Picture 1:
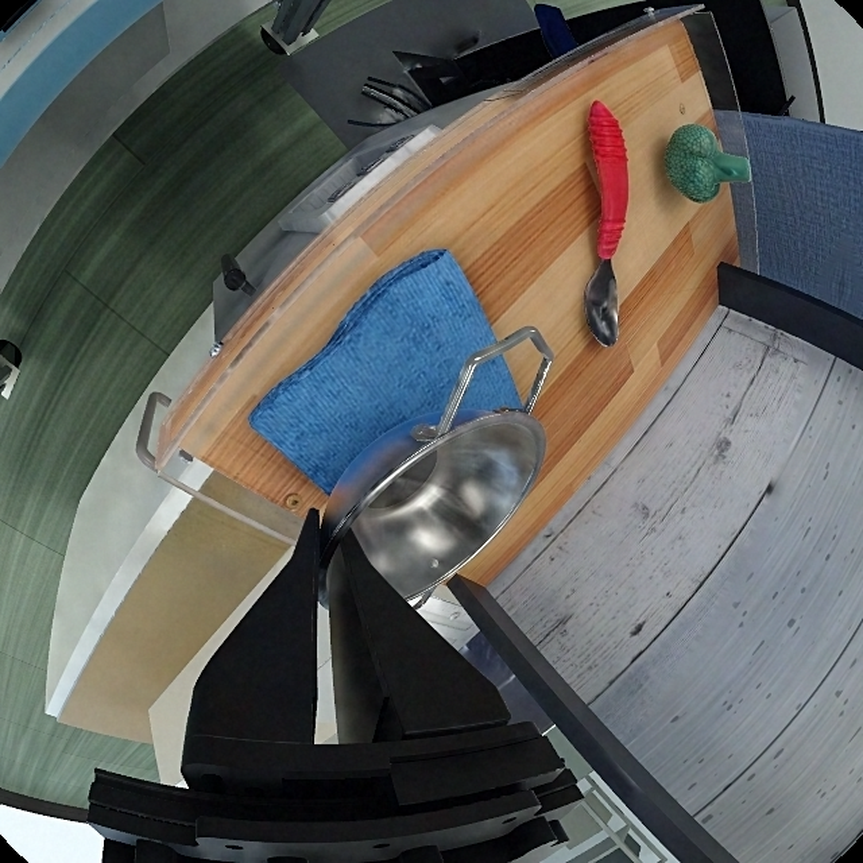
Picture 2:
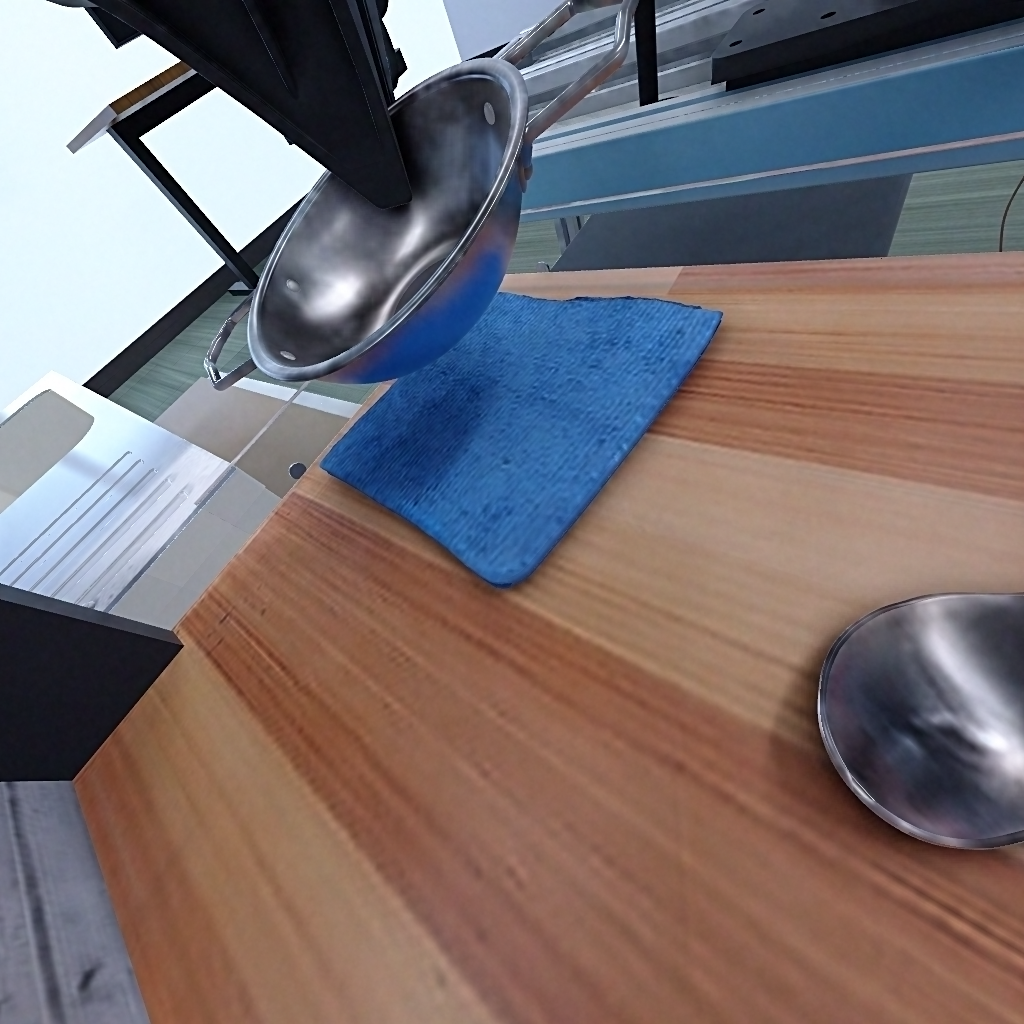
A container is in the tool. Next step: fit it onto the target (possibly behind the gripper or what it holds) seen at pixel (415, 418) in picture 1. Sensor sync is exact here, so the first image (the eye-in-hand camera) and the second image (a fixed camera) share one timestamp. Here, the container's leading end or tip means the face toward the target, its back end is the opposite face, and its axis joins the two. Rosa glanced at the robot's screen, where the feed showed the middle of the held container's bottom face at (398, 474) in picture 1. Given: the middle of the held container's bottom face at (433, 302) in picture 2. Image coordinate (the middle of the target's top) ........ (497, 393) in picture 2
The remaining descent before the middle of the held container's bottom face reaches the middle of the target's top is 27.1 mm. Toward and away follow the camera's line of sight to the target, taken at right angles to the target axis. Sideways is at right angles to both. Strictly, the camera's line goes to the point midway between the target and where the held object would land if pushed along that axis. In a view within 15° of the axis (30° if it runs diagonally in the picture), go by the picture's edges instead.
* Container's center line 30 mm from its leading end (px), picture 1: (445, 531)
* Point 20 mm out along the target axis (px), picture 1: (437, 440)
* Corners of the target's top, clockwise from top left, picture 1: (239, 423), (448, 244), (534, 416), (392, 546)
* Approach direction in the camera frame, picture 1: [-0.49, -0.46, 0.75]
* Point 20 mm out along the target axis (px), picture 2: (472, 343)
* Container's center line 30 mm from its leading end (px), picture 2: (359, 216)
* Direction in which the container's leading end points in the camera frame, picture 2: [0.48, 0.31, 0.82]
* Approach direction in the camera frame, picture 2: [0.34, 0.51, 0.79]
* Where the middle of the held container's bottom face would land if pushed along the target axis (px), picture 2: (469, 369)
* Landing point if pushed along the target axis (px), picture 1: (371, 440)
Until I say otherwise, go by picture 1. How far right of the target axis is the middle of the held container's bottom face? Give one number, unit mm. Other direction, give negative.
-20
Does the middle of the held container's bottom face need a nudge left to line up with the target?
No
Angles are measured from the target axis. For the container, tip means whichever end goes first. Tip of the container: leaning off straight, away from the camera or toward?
Toward
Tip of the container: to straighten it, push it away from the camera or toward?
Away
